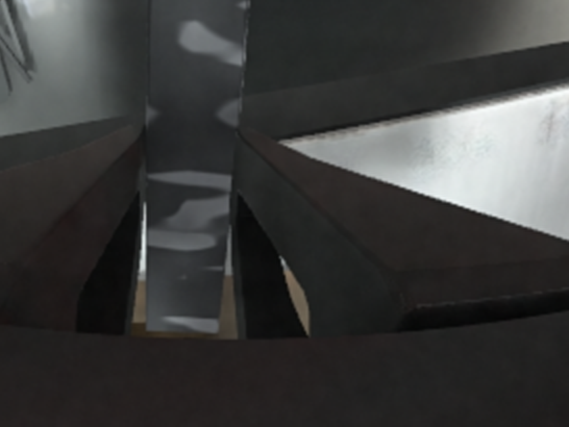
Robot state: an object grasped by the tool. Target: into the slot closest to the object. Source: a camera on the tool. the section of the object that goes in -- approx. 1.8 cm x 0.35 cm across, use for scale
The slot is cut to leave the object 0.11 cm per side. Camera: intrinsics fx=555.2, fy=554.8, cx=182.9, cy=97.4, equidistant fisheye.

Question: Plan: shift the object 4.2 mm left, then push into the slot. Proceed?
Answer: Not yet. Swing the object's rear end 5° left, pivoting on its leading end. Twist it 3° counterclockwise, as seen from its rear end. Then make that move, and slide it straight in.
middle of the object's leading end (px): (182, 328)
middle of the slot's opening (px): (165, 329)
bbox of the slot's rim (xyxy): [124, 319, 206, 339]
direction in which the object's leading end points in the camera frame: [-0.03, 0.89, 0.45]
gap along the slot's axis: 0.7 mm
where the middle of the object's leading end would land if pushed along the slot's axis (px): (182, 330)
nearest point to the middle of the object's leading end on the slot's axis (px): (165, 327)
